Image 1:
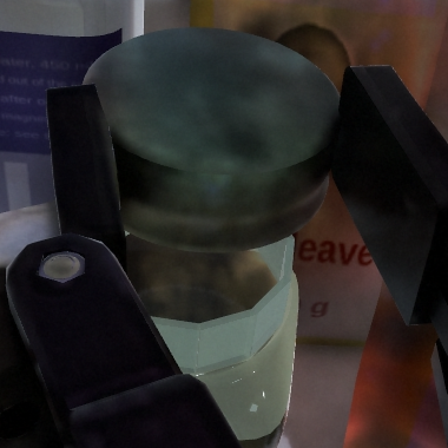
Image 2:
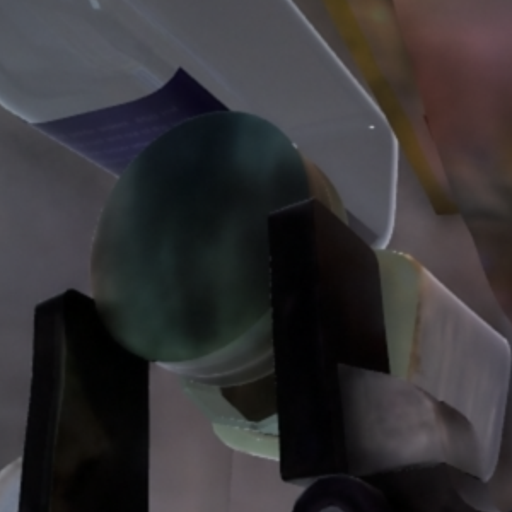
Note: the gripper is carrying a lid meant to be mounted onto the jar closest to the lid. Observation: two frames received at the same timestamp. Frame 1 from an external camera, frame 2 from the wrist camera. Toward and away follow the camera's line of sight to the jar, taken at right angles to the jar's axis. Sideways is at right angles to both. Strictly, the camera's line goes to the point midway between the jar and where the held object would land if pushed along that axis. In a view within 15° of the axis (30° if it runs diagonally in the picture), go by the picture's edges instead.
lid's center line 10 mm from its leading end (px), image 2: [206, 243]
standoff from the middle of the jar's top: 10.3 mm
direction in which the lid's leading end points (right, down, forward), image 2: [0.49, 0.30, 0.82]
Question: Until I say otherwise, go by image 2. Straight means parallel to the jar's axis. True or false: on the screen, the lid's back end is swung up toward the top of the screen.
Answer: True
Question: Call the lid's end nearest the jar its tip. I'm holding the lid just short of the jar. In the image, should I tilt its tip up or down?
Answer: Up
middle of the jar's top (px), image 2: [252, 327]
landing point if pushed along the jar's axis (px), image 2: [266, 279]
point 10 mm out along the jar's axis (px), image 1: [189, 202]
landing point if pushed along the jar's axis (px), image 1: [200, 208]
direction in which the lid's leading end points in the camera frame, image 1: [-0.09, 0.75, 0.65]
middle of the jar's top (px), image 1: [186, 243]
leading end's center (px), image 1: [204, 166]
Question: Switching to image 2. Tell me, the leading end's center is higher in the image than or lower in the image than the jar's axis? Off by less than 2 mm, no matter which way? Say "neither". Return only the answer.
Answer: higher
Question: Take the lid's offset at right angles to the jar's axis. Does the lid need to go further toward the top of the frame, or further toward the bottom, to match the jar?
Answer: Further toward the bottom
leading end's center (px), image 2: [237, 264]
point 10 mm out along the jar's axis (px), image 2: [223, 314]
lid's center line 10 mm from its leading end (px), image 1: [209, 119]
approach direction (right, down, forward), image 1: [-0.07, 0.72, 0.69]
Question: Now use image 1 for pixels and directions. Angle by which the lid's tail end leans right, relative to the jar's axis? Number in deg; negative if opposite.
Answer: +1
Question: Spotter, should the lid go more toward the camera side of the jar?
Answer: Yes
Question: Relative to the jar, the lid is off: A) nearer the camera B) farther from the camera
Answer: B
